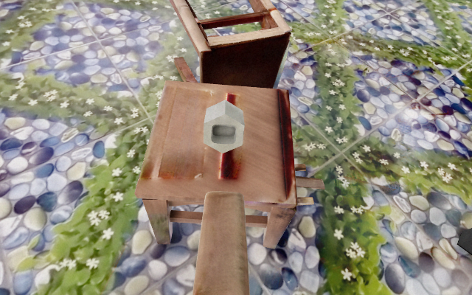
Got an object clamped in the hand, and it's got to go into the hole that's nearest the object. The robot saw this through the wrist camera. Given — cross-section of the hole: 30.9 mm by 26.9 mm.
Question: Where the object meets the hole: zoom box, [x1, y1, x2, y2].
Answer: [60, 5, 350, 295]
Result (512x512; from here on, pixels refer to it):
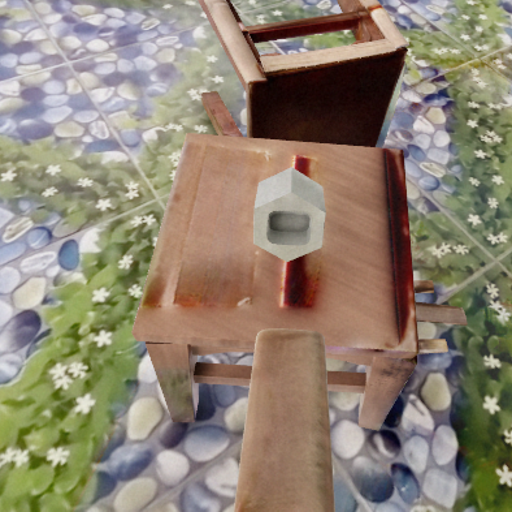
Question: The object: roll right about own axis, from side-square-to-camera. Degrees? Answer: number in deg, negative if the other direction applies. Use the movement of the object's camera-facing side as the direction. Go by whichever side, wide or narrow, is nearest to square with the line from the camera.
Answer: 1.7
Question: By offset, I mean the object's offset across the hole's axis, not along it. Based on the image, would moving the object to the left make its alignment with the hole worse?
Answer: No
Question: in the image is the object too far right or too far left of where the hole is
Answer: too far right
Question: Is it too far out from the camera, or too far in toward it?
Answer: Too far in toward the camera, 9.7 mm.
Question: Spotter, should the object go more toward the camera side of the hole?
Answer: No
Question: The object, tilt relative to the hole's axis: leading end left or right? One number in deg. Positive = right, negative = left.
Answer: 0.8
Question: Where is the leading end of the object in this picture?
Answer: [290, 346]
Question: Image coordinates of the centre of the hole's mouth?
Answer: [289, 228]
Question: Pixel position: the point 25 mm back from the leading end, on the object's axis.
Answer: [288, 391]
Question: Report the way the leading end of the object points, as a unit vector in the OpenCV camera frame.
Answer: [-0.02, -0.52, 0.85]
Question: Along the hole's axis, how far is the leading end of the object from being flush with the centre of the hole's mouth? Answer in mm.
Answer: 126.0 mm
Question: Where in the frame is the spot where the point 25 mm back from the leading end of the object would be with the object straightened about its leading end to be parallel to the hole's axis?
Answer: [289, 392]
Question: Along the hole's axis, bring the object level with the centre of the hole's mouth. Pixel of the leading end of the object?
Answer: [291, 216]
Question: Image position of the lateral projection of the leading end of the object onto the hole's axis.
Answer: [285, 362]
